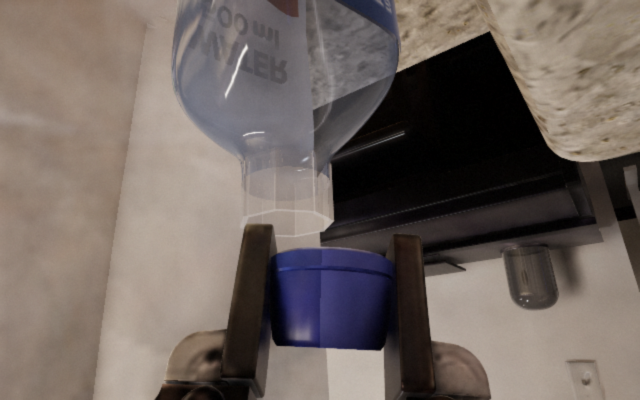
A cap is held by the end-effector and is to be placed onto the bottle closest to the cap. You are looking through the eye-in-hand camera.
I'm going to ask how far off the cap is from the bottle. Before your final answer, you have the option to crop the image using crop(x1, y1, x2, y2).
crop(210, 80, 530, 400)
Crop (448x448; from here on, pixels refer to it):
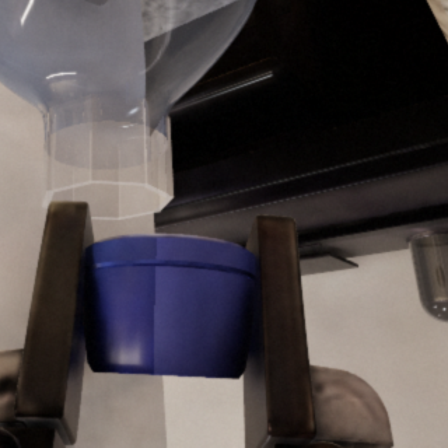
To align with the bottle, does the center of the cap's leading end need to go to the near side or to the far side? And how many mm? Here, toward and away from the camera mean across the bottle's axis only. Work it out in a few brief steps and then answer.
Leading end at [169, 252], bottle at [107, 202]
Gap along the axis ≈ 11.0 mm
Pushed straight on, it lands at [167, 195]
Its miss has a component of 4.8 px to the near side
Scale that way ≈ 1.55 px/mm
Offset = 4.8 / 1.55 = 3.1 mm
So: Far side, 3.1 mm
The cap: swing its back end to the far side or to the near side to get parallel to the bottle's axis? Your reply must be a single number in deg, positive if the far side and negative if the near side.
-1
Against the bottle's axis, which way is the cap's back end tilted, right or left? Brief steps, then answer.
Leading end at [169, 252]
20 mm back along its center line: [165, 366]
If it were straight, that would be at [175, 366]
The difference has a component of 9.5 px left
At about 5.77 px/mm, that's 9.5 / 5.77 = 1.6 mm
Its back end leans asin(1.6 / 20) = 5° that way, so its leading end points right
So: Left
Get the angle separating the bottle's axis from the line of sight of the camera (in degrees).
73 deg
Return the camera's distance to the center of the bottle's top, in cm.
11.4 cm
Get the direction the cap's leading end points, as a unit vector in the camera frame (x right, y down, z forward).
[0.05, -0.94, 0.34]
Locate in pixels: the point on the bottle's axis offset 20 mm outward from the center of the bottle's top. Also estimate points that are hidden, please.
[108, 306]
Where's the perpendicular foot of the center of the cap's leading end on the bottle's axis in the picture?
[107, 257]
